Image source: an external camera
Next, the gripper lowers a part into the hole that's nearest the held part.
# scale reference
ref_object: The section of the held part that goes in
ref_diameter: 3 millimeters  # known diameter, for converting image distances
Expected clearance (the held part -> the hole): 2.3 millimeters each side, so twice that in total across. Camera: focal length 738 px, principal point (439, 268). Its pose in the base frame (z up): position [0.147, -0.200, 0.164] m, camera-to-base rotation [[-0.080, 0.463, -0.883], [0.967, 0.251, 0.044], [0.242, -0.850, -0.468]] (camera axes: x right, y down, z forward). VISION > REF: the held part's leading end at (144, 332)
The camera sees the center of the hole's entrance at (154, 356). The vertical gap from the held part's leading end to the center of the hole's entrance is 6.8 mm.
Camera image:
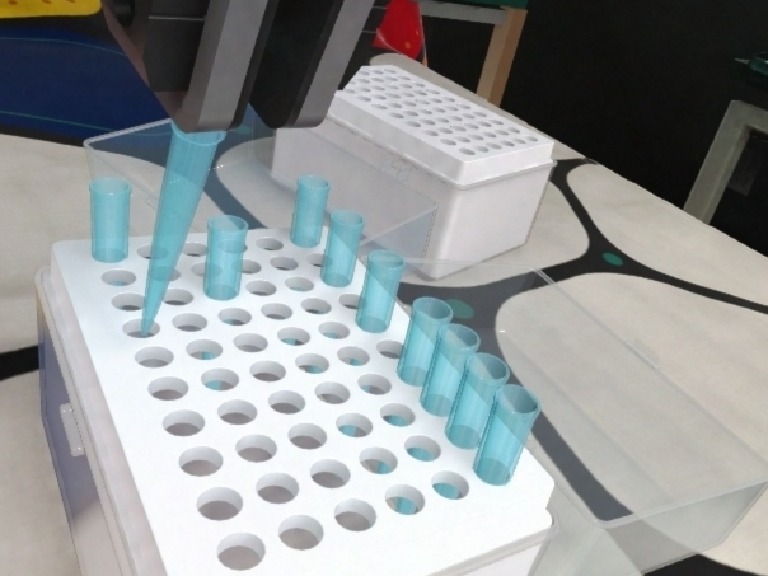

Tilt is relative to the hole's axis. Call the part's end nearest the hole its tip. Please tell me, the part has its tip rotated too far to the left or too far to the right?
Too far to the left.
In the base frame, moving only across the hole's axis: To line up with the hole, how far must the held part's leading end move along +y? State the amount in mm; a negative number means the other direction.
2
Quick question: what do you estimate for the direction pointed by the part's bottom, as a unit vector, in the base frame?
[-0.18, -0.19, -0.96]
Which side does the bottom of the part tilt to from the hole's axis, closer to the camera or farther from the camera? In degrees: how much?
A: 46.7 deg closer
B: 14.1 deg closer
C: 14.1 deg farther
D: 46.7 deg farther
C
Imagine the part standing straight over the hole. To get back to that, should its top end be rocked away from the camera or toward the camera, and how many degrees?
Away from the camera, 14.1 degrees.
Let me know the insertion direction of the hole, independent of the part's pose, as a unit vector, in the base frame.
[0.00, 0.00, -1.00]
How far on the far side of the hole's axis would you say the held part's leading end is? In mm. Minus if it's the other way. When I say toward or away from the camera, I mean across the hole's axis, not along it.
-1
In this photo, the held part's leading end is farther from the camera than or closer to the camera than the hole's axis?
Closer
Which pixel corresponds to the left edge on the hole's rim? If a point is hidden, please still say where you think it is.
(134, 355)
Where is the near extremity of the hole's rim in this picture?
(153, 367)
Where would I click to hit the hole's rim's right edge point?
(173, 356)
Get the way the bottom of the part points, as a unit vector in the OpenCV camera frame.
[-0.41, 0.69, 0.60]
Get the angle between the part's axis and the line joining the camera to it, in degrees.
40.1 deg
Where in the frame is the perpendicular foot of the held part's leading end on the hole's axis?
(156, 329)
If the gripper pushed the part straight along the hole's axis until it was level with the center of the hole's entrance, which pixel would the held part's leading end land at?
(142, 359)
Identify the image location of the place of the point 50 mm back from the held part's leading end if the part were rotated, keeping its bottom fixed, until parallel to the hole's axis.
(160, 98)
